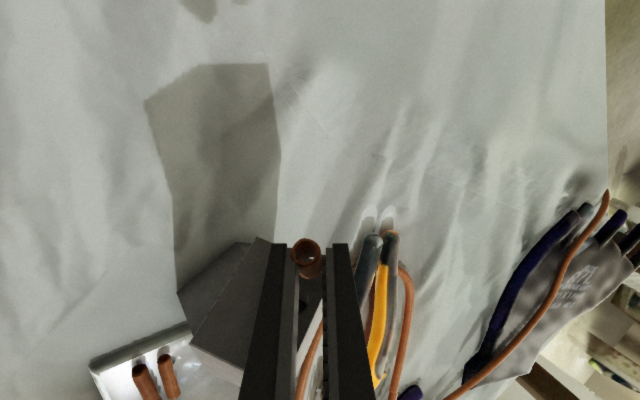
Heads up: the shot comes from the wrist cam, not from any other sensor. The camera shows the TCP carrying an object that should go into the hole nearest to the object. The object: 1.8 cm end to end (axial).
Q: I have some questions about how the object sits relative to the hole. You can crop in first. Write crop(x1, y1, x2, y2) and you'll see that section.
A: crop(250, 220, 380, 350)
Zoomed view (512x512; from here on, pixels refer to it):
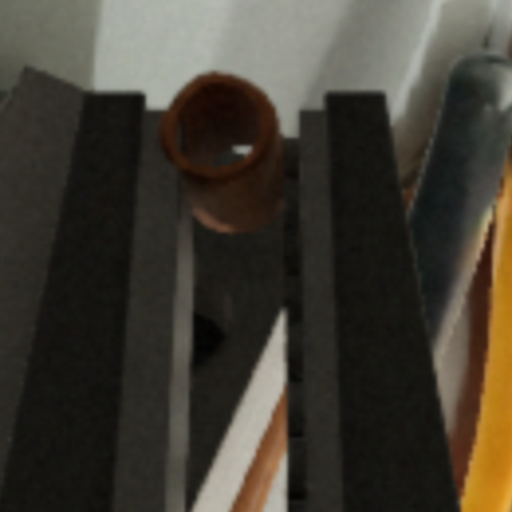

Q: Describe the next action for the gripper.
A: Tilt the object's rear end 8 deg to the right and 14 deg away from the viewer, pivoting on its leading end. Shift the object 5.5 mm to the left and 2.5 mm toward the viewer. Then slide it straight in.

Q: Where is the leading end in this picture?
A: (243, 185)

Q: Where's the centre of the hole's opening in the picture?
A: (172, 318)

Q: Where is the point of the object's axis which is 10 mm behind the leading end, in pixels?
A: (230, 152)

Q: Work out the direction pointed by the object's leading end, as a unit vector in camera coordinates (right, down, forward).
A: [0.08, 0.41, 0.91]

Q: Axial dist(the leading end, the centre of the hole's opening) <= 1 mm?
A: no

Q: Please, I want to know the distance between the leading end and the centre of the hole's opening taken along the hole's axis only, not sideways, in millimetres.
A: 22.6 mm

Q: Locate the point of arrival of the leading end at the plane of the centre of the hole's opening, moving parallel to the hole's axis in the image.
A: (232, 296)
